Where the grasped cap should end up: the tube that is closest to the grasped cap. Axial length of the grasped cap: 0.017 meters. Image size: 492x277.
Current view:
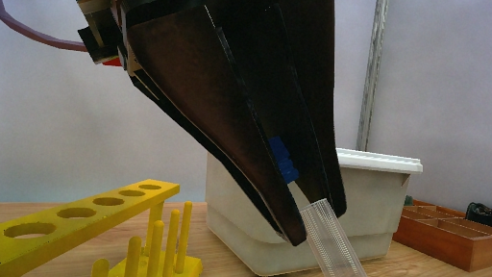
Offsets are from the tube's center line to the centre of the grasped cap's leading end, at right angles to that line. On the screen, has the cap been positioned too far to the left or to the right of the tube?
It has been positioned too far to the left.
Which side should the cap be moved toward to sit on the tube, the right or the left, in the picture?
right
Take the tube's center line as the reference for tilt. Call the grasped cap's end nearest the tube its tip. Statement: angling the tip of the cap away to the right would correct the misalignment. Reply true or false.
false
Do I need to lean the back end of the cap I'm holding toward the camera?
No.
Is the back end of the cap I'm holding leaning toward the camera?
Yes.
